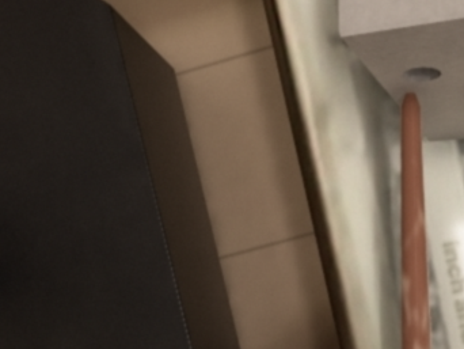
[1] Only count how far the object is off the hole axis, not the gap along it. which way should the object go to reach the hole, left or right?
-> right
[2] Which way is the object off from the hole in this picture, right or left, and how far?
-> Left, 1.7 mm
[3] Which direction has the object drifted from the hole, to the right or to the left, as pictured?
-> It has drifted to the left.
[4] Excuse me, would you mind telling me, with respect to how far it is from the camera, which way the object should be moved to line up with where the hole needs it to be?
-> Nearer the camera
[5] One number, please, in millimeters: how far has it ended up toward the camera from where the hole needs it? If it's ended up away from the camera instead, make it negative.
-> -7.4 mm
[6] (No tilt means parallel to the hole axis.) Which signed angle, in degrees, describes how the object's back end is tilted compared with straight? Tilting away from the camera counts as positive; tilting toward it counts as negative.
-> +8°
